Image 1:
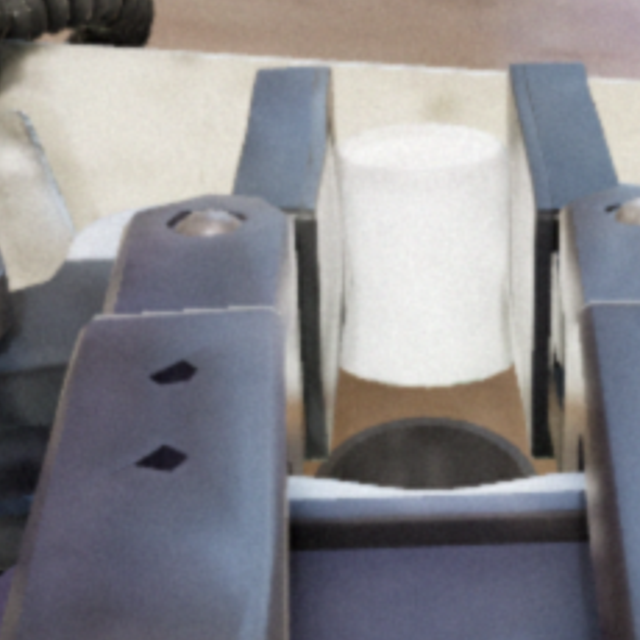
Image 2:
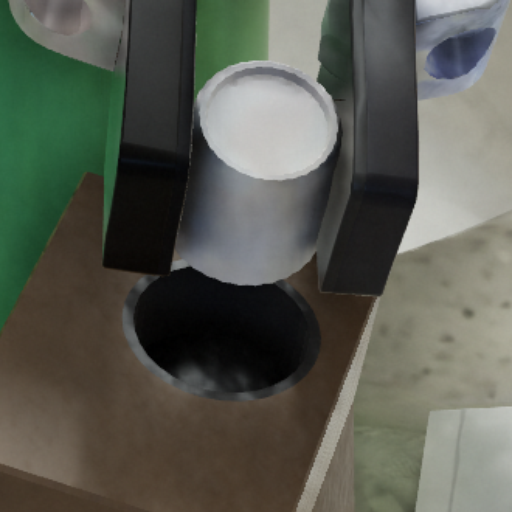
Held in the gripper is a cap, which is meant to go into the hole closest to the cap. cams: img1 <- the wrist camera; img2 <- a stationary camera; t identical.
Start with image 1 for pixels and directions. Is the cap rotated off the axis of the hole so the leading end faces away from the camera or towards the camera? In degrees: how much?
Towards, 15.8°
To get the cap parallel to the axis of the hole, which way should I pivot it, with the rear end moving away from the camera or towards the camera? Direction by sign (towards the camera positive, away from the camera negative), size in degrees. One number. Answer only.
15.8
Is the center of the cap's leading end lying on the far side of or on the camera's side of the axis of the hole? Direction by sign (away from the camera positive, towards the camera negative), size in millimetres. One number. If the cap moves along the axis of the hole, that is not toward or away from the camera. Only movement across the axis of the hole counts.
0.2
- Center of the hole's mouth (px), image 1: (426, 492)
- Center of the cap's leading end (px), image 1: (426, 349)
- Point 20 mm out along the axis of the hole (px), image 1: (422, 334)
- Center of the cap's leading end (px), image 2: (241, 214)
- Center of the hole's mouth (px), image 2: (222, 327)
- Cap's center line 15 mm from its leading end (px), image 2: (261, 142)
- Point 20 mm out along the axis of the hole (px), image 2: (246, 201)
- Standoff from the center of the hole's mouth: 18.1 mm
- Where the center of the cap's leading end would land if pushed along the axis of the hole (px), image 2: (219, 327)
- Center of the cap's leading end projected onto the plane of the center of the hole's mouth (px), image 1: (429, 491)
